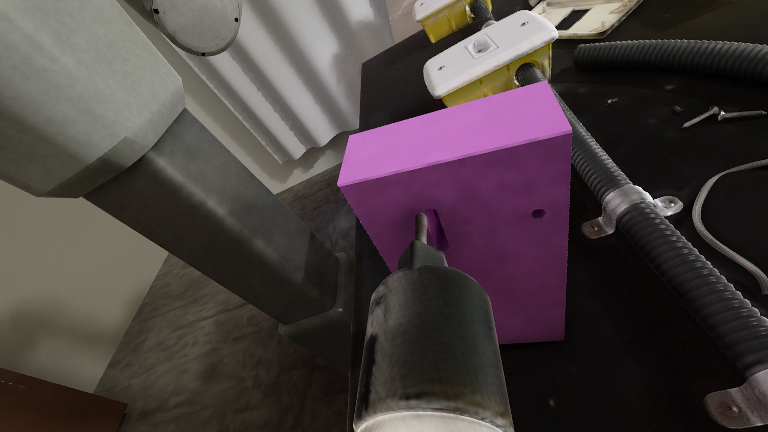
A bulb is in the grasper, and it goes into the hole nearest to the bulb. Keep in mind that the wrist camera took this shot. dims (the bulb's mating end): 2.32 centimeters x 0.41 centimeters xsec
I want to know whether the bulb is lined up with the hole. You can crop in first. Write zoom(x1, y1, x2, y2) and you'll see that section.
zoom(270, 60, 610, 400)
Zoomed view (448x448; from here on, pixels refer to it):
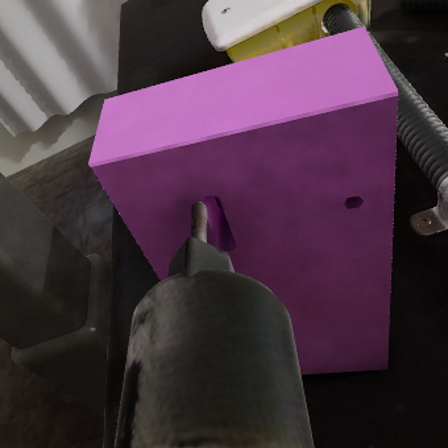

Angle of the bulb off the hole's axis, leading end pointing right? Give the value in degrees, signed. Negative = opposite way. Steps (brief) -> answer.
Leading end at [208, 232]
50 mm back along its center line: [213, 419]
If it were straight, that would be at [211, 435]
The difference has a component of 2.8 px right
At about 5.42 px/mm, that's 2.8 / 5.42 = 0.5 mm
Its tail end leans asin(0.5 / 50) = 1° that way, so its leading end points left
Answer: -1

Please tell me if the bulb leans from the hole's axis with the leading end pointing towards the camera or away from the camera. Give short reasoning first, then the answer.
If it were straight, the bulb would be seen about 51° from end-on
It's seen about 43° from end-on
Its tail end leans 51 - 43 = 8° towards the camera, so its leading end points away from the camera
Answer: away

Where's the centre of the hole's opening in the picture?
[219, 225]

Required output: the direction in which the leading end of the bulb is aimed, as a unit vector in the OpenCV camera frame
[0.08, -0.63, 0.77]

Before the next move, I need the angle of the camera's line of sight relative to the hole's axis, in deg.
50

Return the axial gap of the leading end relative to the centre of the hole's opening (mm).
2.0

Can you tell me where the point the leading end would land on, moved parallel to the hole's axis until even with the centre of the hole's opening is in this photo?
[208, 226]
